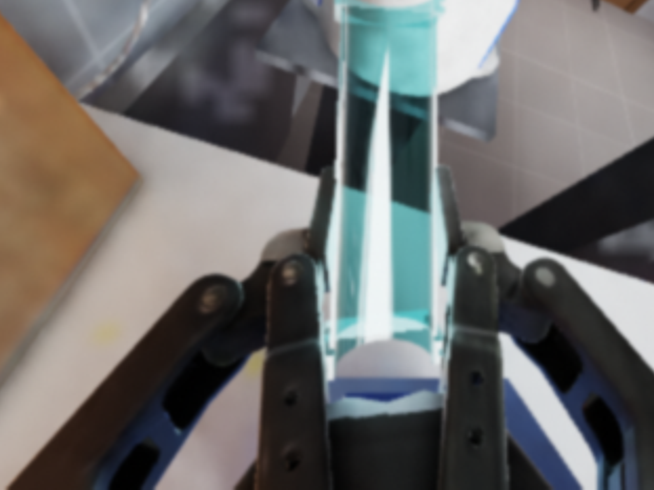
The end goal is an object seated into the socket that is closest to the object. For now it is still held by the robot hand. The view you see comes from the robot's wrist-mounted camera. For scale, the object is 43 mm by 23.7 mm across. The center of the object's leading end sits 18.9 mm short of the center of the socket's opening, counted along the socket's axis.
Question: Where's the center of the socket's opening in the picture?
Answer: [410, 421]
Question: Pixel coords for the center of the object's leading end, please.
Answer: [382, 351]
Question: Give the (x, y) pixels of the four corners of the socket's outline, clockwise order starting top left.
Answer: [343, 393], [457, 392], [486, 453], [347, 461]
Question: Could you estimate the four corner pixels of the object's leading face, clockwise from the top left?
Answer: [323, 341], [431, 328], [446, 362], [319, 381]
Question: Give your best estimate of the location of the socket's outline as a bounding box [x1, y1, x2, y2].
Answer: [343, 392, 486, 461]
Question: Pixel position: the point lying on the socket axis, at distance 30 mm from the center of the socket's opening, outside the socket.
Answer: [427, 333]
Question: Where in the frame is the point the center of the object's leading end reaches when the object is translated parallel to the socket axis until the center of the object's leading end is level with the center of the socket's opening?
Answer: [370, 406]
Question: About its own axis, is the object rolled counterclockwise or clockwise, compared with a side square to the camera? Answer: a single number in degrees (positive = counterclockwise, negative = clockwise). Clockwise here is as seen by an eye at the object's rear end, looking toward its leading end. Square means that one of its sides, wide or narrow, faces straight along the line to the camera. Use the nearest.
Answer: 6
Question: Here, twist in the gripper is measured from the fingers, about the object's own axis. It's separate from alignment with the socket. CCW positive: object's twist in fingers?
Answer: +6°
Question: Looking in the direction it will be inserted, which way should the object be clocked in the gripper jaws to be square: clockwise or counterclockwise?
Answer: Clockwise
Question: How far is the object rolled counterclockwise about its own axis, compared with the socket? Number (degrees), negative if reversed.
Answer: -4
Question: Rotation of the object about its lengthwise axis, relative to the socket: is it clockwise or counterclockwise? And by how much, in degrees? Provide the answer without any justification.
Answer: 4° clockwise
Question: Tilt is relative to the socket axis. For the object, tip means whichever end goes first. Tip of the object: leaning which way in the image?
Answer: Right
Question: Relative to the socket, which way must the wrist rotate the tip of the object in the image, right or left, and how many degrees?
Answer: Left, 11 degrees
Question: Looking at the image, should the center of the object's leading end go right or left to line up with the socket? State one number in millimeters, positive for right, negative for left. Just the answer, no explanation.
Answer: 15.2
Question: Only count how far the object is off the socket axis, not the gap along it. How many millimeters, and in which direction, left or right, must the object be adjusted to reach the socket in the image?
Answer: 15.2 mm, right
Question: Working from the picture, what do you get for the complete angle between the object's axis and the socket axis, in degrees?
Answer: 11
